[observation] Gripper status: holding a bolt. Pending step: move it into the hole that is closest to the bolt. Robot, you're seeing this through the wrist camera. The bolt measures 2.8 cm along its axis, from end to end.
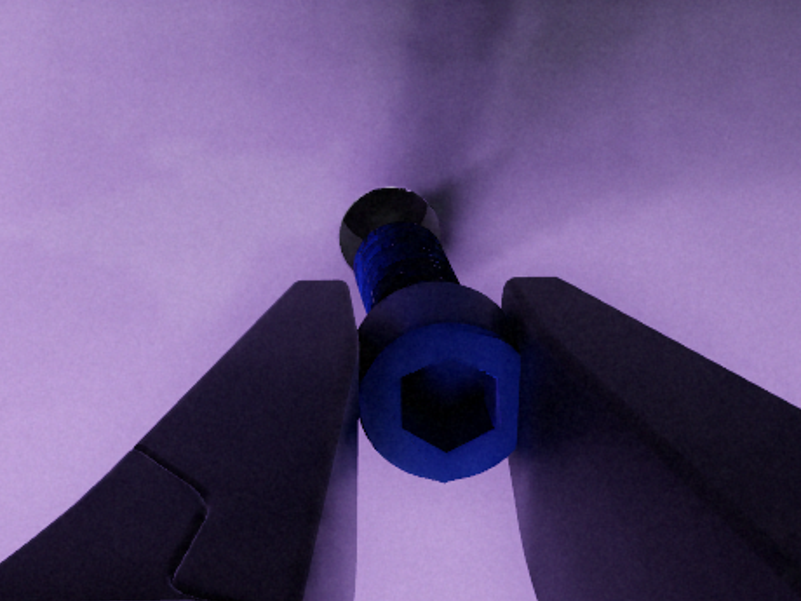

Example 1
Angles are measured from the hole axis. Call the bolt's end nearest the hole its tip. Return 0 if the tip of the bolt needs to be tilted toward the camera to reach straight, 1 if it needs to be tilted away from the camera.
1

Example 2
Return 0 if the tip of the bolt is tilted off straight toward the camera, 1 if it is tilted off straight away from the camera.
0

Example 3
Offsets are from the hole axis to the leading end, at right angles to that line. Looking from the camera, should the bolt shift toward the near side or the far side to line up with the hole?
Near side

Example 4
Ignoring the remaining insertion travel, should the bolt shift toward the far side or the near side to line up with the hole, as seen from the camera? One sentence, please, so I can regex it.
It should shift toward the near side.

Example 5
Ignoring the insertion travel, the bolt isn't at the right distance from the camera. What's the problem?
It's too far from the camera.
